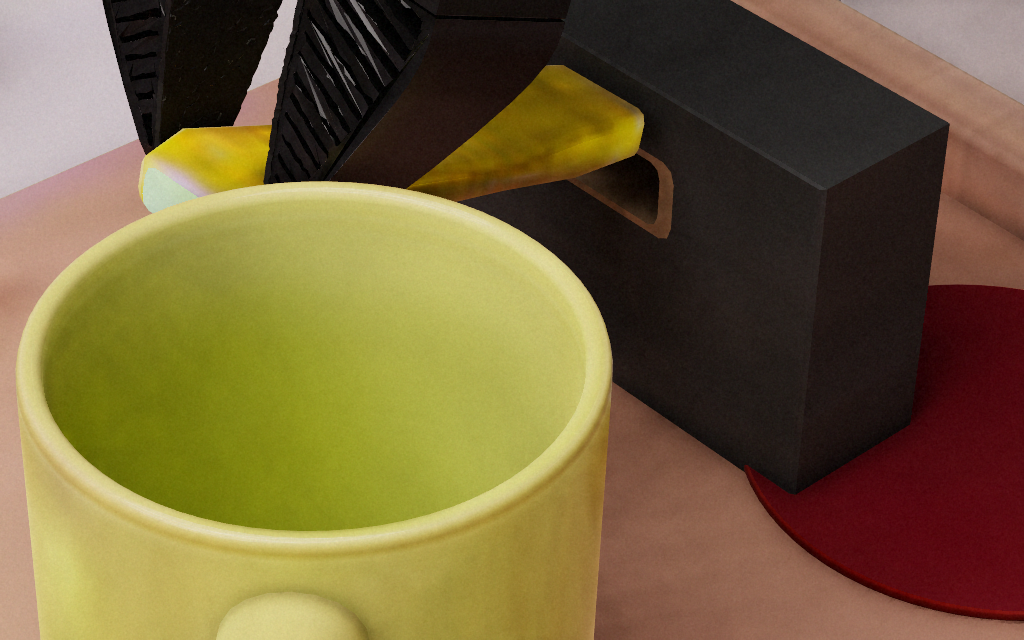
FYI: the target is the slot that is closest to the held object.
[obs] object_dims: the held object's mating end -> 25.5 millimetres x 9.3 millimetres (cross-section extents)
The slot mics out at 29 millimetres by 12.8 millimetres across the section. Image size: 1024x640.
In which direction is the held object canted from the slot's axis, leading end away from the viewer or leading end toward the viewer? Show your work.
If it were straight, the held object would be seen about 54° from end-on
It's seen about 44° from end-on
Its rear end leans 54 - 44 = 10° toward the viewer, so its leading end points away from the viewer
=> Away

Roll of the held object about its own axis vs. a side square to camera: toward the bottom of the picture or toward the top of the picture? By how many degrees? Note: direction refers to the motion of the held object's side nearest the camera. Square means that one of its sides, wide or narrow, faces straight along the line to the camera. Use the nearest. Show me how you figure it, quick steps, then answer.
Across its leading end, its midline runs from (593, 132) to (605, 85)
Square to the camera, that would run from (604, 134) to (594, 83)
So it's rolled about 32° toward the bottom of the picture
=> 32 deg down

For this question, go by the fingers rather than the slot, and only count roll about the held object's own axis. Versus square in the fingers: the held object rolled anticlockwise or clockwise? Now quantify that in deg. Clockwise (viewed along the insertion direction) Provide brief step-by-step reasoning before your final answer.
Across its leading end, its midline runs from (593, 132) to (605, 85)
Square in the fingers, that would run from (594, 132) to (604, 85)
So it's rolled about 1° clockwise
=> 1 deg clockwise

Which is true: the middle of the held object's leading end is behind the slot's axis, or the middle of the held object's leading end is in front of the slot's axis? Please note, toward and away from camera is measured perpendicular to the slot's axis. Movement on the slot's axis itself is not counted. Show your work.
Leading end at (599, 108), slot at (600, 162)
Gap along the axis ≈ 3.4 mm
Pushed straight in, it lands at (613, 101)
Its miss has a component of 39.1 px toward the viewer
Scale that way ≈ 3.43 px/mm
Offset = 39.1 / 3.43 = 11.4 mm
=> In front

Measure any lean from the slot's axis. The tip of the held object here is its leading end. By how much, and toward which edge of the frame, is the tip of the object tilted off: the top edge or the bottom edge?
10° toward the bottom edge

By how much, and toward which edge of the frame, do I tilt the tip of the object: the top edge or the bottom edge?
10° toward the top edge

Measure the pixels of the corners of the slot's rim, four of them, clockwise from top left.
(544, 96), (660, 168), (656, 229), (542, 157)

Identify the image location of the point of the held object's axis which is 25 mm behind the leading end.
(496, 128)

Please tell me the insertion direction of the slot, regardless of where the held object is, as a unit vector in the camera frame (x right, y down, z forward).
[0.74, -0.39, 0.54]

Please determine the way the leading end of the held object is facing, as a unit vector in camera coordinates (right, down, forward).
[0.70, -0.18, 0.69]
